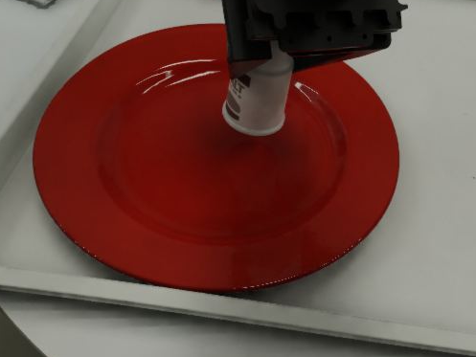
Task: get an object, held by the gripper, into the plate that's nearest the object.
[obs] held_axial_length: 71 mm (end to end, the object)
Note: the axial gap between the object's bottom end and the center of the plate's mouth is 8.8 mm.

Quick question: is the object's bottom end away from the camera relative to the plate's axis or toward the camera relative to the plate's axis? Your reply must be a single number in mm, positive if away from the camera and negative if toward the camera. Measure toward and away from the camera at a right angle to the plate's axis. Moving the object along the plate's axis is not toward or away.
11.1
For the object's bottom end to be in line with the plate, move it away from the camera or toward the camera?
Toward
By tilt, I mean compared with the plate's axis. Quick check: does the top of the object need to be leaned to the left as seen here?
Yes.
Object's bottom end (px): [253, 114]
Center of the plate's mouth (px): [228, 133]
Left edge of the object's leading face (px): [222, 110]
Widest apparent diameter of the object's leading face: 63 px
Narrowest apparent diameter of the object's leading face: 40 px
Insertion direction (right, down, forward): [-0.09, 0.60, 0.80]
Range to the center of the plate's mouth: 32.0 cm
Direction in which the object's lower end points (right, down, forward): [-0.20, 0.62, 0.76]
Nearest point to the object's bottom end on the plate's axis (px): [228, 124]
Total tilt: 7°
